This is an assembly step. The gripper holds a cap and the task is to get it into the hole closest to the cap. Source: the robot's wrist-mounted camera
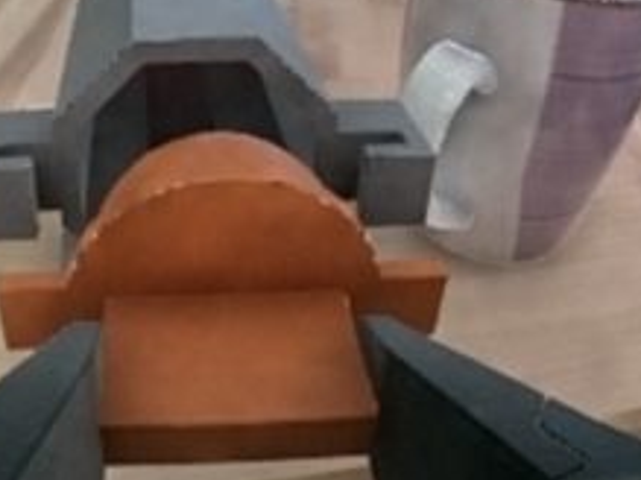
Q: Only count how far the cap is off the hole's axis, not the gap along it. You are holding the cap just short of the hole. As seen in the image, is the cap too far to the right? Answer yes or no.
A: Yes
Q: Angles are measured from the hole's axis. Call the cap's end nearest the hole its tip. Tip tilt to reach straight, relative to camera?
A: 3° away from the camera.
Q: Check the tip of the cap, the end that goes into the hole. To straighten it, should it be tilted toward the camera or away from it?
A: Away from it
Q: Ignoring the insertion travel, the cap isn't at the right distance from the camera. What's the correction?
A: Bring it closer to the camera.
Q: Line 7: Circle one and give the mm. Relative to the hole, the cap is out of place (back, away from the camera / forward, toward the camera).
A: Back, away from the camera, 6 mm
